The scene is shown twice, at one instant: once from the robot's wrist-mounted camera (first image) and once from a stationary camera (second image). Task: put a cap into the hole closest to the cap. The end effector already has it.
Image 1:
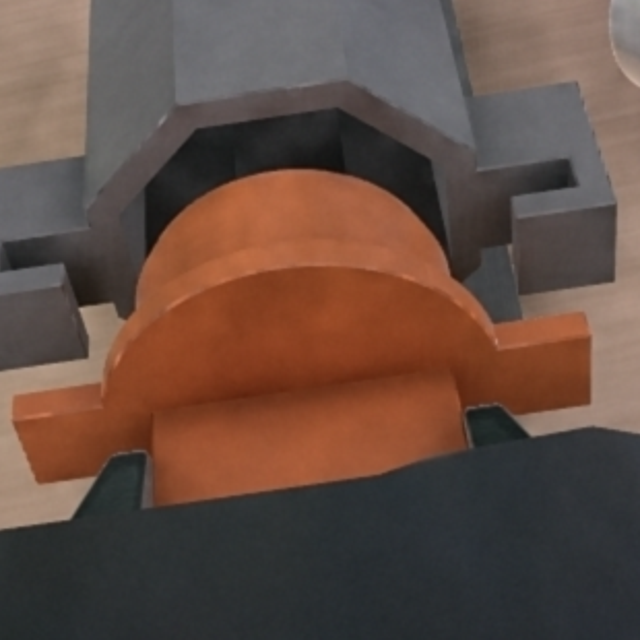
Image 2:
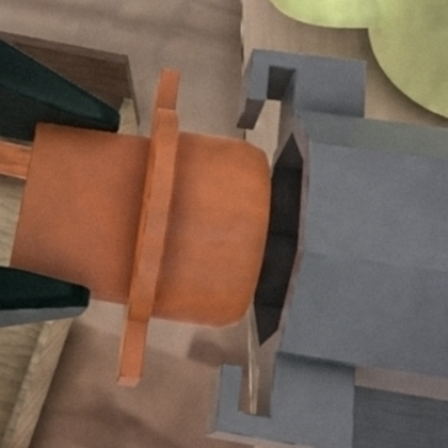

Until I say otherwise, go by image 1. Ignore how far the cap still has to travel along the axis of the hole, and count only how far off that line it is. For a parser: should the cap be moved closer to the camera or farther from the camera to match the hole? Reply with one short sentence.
It should be moved closer to the camera.
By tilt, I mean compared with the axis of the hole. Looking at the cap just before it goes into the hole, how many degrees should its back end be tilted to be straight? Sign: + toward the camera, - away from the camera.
-2°
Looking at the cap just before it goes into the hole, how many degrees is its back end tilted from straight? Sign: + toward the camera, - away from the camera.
+2°
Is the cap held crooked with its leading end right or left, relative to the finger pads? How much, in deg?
0°
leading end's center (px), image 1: (291, 279)
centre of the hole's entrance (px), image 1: (289, 239)
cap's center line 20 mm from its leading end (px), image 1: (304, 400)
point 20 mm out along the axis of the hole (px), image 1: (302, 359)
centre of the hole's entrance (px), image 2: (275, 240)
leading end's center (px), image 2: (247, 237)
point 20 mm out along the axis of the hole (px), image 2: (174, 225)
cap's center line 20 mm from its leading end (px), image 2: (148, 221)
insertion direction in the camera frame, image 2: [0.98, 0.14, -0.13]
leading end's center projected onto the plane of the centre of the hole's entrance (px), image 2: (274, 241)
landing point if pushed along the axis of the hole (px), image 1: (288, 250)
